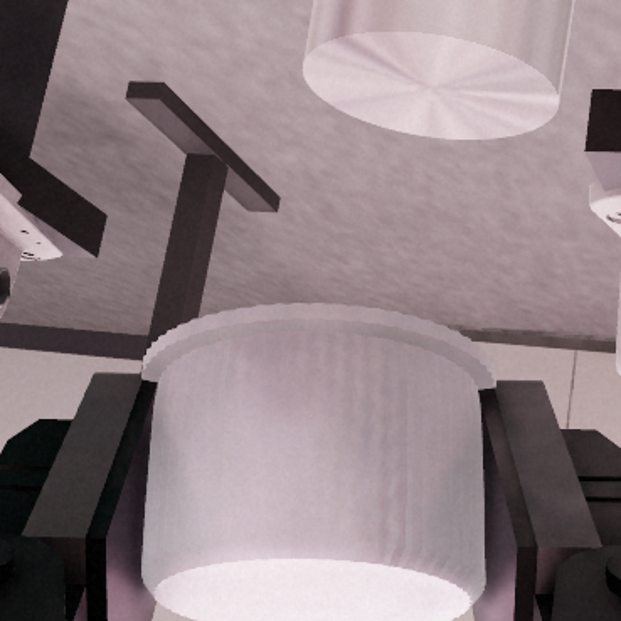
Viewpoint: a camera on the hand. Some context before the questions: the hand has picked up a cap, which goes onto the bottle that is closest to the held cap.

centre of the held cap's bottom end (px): [318, 374]
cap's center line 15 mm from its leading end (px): [314, 525]
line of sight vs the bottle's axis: 68 degrees
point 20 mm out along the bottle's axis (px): [399, 280]
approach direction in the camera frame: [0.17, -0.93, 0.33]
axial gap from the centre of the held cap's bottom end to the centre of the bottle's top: 29.1 mm
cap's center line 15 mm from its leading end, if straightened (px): [292, 528]

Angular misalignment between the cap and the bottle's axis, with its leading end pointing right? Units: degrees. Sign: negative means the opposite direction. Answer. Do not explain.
-8

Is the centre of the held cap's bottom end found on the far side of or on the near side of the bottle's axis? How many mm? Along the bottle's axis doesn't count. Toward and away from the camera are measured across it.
far side, 6.5 mm

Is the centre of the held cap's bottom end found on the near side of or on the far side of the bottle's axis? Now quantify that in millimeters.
far side, 6.5 mm

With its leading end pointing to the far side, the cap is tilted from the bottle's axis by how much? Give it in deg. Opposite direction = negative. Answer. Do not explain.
10

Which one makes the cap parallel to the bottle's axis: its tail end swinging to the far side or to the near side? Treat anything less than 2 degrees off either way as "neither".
far side
